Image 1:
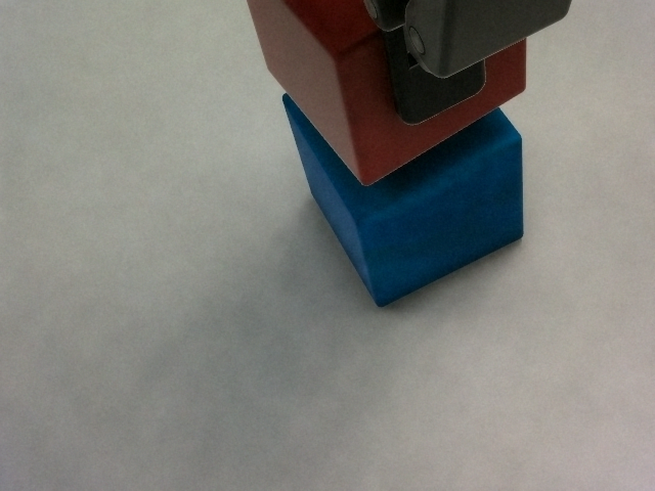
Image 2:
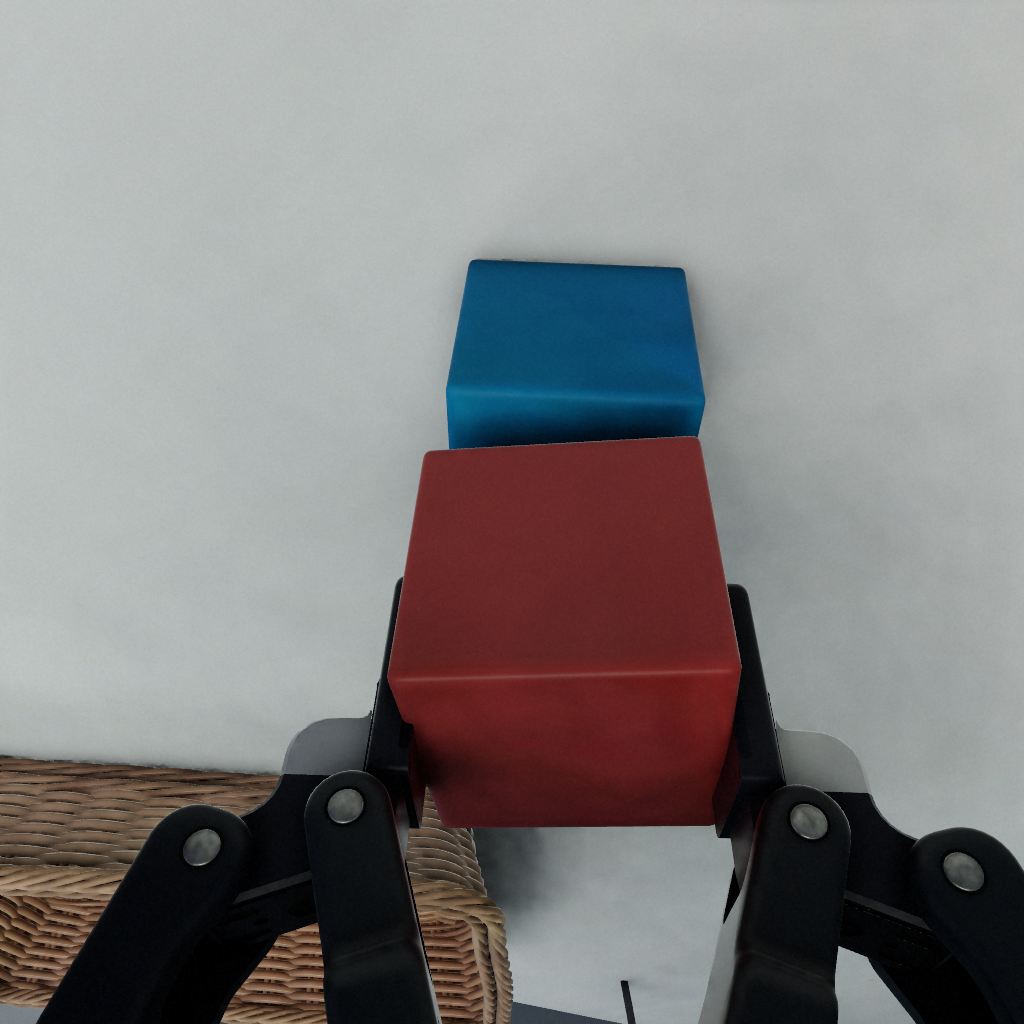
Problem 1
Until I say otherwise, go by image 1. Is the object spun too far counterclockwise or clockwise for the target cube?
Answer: Counterclockwise
